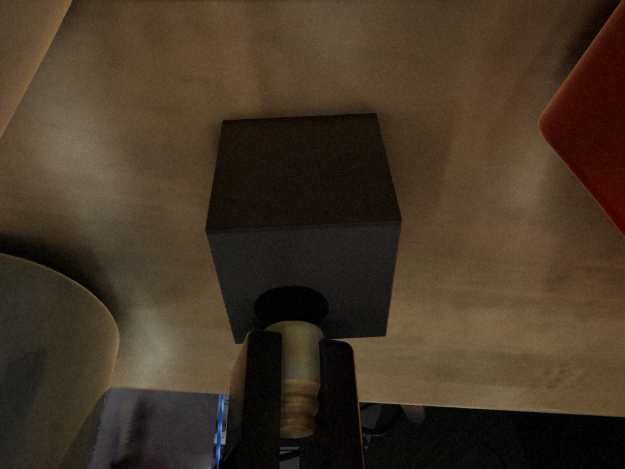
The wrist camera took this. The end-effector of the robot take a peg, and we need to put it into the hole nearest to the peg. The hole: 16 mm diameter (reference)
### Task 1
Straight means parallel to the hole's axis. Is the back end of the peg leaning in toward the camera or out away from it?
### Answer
away
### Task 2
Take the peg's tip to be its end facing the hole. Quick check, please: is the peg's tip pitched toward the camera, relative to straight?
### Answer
Yes
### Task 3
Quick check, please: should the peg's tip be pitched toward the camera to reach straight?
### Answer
No
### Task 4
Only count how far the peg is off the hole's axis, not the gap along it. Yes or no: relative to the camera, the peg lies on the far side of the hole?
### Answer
Yes
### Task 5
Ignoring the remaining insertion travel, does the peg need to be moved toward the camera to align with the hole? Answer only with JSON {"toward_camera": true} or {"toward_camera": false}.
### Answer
{"toward_camera": true}
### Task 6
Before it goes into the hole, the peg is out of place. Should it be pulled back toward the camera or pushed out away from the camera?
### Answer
Pulled back
